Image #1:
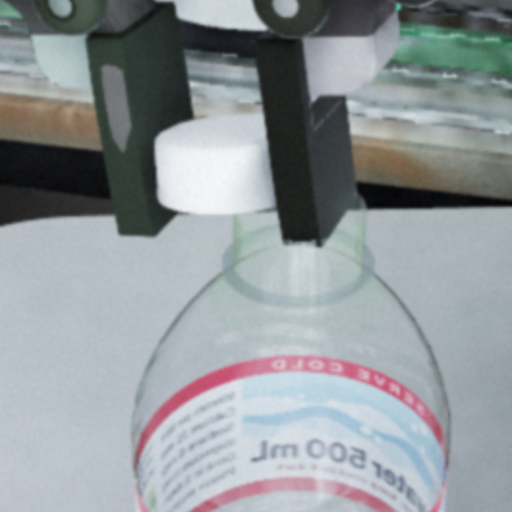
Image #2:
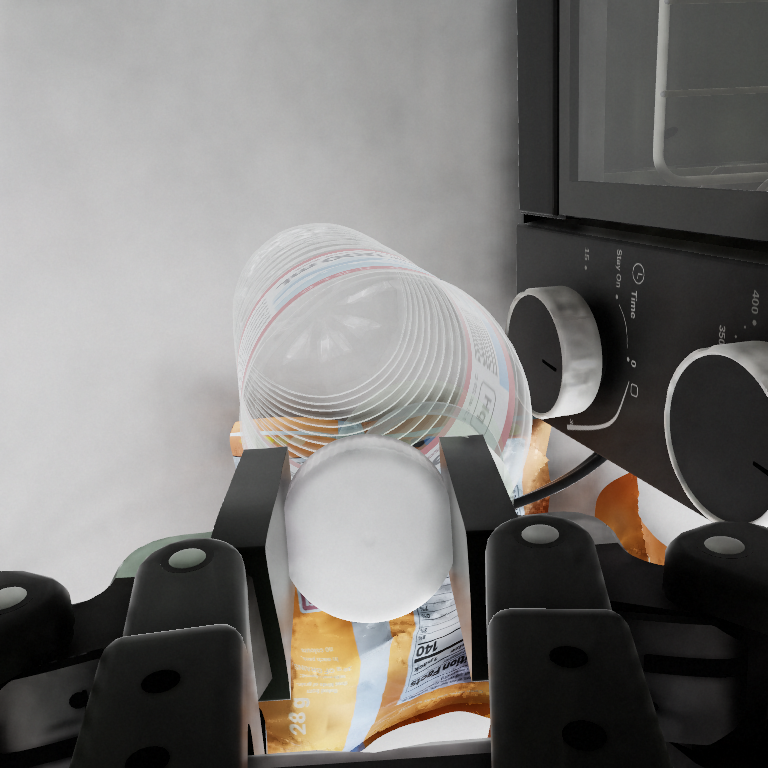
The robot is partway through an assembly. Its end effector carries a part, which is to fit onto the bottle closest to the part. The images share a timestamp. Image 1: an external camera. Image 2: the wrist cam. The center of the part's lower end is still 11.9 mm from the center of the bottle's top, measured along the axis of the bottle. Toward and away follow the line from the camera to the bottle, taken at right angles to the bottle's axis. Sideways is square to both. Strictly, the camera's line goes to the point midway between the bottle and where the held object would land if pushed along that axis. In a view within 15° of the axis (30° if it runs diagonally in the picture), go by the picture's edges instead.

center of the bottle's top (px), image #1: (299, 259)
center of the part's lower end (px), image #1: (234, 190)
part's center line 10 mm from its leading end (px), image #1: (230, 137)
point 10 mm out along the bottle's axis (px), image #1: (300, 211)
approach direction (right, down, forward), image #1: [-0.07, 0.90, 0.43]
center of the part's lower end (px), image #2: (367, 518)
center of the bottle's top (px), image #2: (428, 480)
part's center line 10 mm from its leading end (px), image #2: (368, 536)
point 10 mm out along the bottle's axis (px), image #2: (442, 503)
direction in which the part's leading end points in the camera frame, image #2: [-0.03, -0.12, 0.99]
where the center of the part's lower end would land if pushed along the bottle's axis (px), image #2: (356, 489)
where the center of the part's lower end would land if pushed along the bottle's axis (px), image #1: (234, 246)

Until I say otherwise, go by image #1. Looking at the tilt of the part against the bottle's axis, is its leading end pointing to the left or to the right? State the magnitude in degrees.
right, 4°

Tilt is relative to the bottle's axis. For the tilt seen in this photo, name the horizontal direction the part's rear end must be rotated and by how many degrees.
Right, 4°

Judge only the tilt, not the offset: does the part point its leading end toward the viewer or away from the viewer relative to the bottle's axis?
toward

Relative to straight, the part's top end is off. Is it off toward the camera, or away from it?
away

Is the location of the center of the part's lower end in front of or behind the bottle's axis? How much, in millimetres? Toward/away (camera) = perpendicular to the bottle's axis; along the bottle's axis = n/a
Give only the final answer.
behind, 4.7 mm

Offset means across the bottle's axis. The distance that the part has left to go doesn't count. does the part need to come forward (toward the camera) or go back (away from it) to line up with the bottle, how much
forward, 4.7 mm

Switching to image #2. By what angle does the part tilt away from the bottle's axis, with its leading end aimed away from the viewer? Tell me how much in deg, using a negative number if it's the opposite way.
+12

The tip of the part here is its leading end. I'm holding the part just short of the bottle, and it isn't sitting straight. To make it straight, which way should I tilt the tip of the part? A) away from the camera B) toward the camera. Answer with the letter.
B
